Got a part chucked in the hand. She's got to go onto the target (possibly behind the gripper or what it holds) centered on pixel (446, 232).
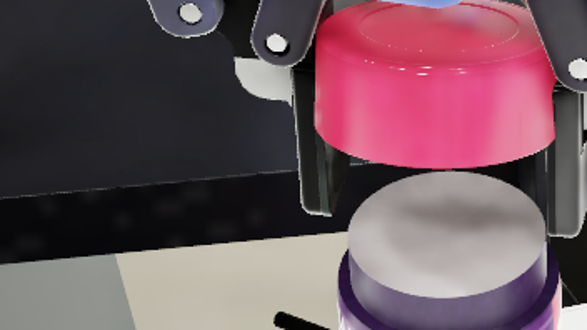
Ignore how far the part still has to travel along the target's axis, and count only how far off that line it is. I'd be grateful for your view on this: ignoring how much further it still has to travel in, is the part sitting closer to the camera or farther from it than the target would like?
farther

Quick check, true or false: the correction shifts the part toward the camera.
True

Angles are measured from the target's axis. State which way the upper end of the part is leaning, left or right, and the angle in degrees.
Right, 3 degrees

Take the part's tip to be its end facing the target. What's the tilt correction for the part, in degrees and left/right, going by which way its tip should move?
3° right

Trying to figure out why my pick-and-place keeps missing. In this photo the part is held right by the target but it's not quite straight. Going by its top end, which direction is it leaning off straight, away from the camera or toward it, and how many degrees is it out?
Away from the camera, 16°

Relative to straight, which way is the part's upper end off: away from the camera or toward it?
Its upper end is off away from the camera.

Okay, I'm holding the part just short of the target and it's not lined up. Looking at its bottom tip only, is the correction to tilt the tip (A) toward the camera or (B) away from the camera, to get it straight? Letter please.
B

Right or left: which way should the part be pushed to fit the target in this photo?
It should be pushed to the right.
